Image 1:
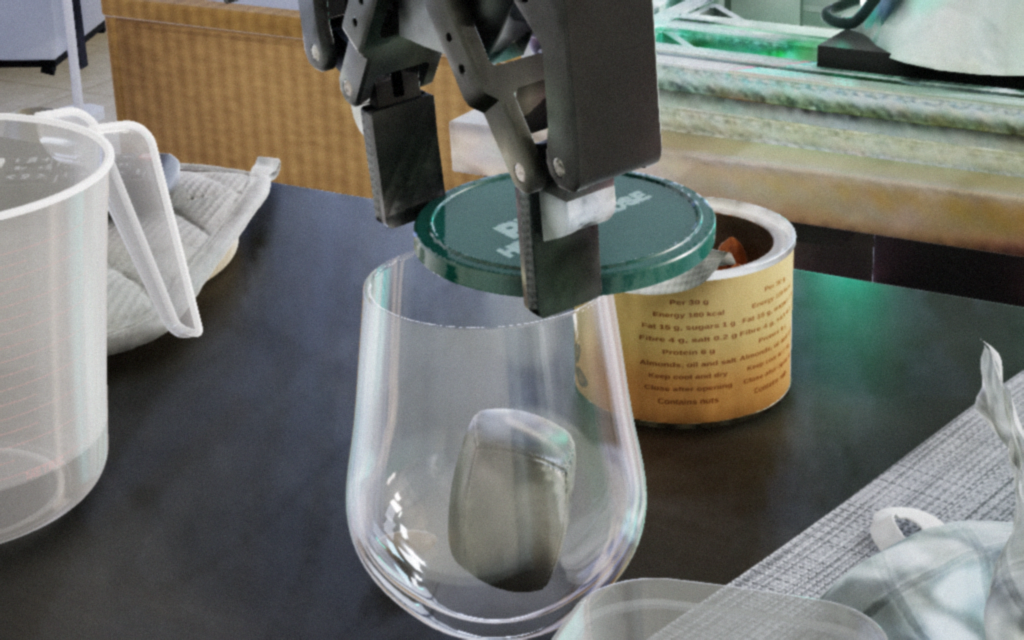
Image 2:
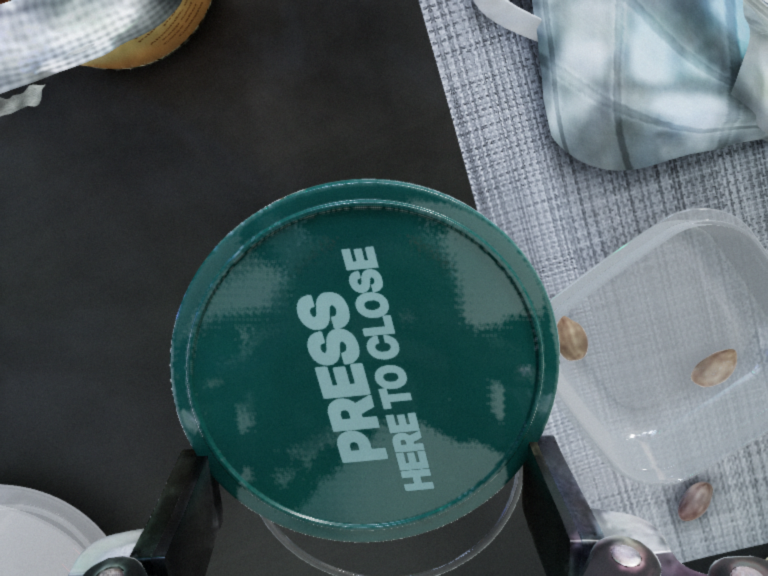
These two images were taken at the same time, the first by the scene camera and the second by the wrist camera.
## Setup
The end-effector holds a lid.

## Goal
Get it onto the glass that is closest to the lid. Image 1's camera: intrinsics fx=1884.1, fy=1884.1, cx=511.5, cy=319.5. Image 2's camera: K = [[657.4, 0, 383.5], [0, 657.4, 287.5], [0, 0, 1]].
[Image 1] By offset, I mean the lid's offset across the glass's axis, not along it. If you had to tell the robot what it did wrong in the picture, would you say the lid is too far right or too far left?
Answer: I'd say it's too far right.

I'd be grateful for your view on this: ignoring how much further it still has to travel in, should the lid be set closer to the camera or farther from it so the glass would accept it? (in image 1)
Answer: closer

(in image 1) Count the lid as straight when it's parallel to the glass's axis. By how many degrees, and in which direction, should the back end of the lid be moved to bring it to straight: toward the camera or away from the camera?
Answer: 2°, away from the camera

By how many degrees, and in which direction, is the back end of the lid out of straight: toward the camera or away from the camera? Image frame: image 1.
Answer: 2°, toward the camera
